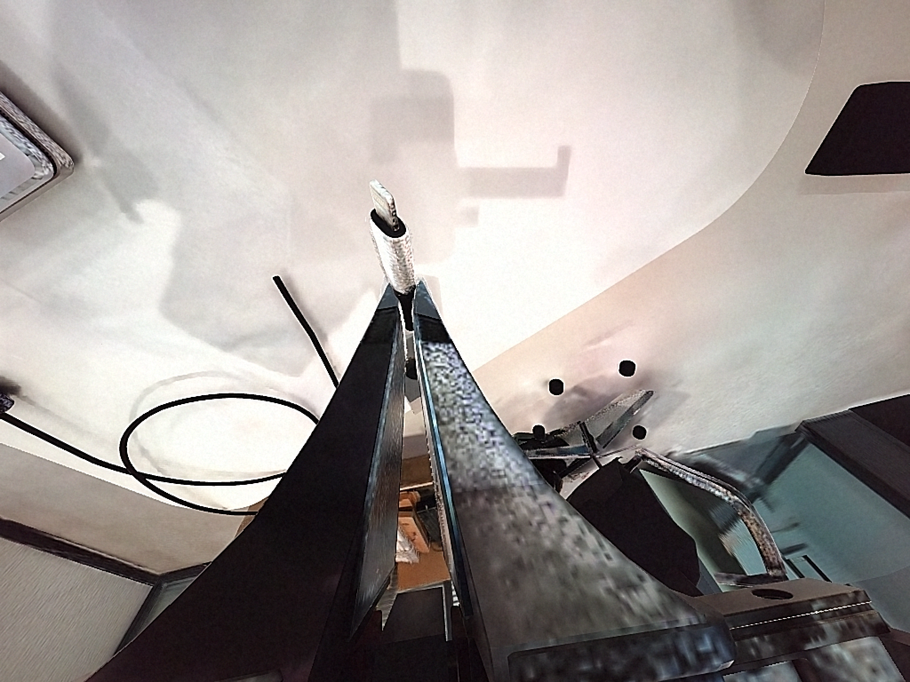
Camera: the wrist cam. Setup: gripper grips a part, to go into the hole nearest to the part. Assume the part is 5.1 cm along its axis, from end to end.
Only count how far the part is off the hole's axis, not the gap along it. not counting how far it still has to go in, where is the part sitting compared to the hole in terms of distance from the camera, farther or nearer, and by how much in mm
farther, 4.6 mm
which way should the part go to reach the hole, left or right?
left
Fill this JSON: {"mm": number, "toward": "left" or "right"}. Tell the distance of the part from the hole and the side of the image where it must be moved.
{"mm": 2.1, "toward": "left"}
